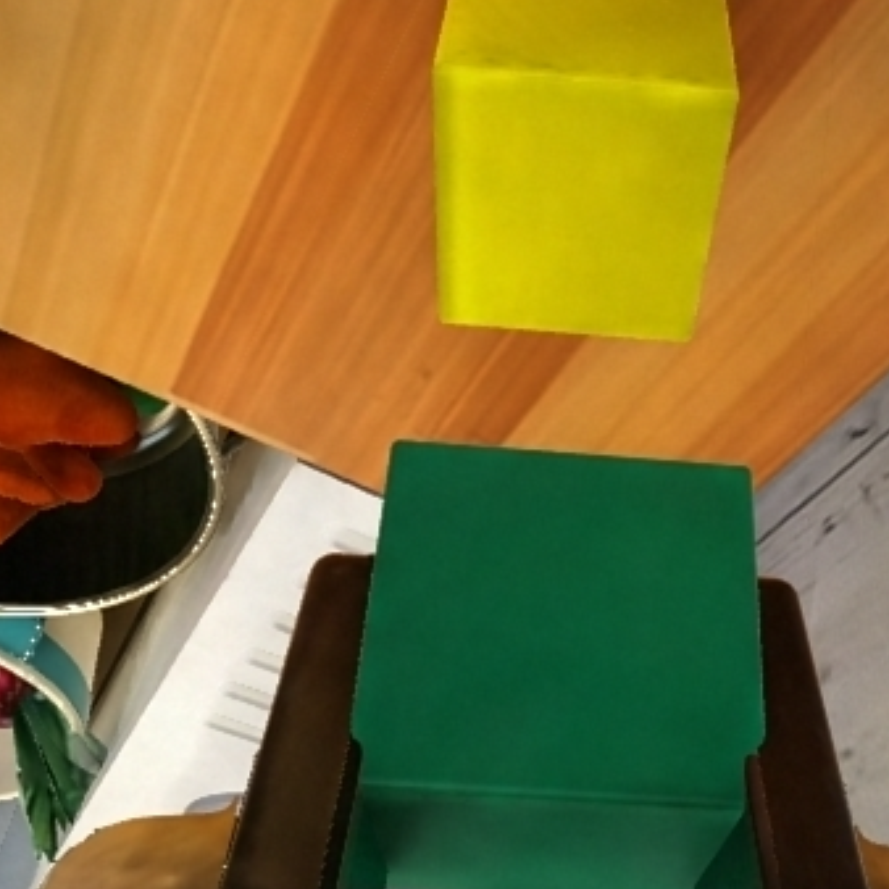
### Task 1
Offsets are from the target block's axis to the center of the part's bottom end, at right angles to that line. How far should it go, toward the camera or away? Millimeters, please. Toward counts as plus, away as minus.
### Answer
+11 mm

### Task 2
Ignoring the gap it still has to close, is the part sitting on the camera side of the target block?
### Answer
No

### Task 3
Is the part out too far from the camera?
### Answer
Yes

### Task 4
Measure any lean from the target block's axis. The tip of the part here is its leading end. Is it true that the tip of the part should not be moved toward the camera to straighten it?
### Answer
Yes

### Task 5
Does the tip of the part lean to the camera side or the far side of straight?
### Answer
It leans to the camera side, by 10°.

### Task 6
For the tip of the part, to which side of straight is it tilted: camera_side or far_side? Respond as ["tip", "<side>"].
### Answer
["tip", "camera_side"]
